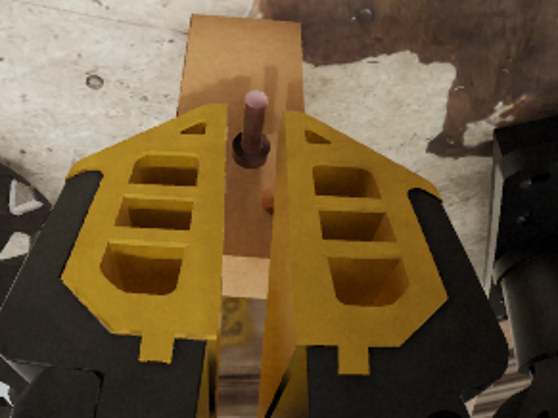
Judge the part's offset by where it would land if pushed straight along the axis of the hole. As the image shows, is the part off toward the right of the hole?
No
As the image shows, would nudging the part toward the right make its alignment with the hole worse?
No
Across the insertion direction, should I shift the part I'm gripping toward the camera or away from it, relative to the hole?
I should shift it away from the camera.
